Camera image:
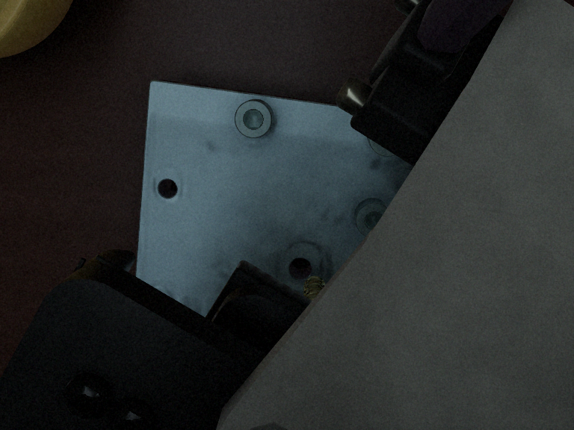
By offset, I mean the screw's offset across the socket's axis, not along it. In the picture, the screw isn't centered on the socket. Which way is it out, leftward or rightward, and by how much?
Rightward, 5.7 mm
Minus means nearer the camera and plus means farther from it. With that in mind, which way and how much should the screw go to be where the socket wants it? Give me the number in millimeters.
-4.1 mm
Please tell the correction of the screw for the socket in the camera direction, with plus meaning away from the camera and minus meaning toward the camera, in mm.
-4.1 mm
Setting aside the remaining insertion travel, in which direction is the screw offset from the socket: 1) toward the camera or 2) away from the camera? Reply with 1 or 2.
2
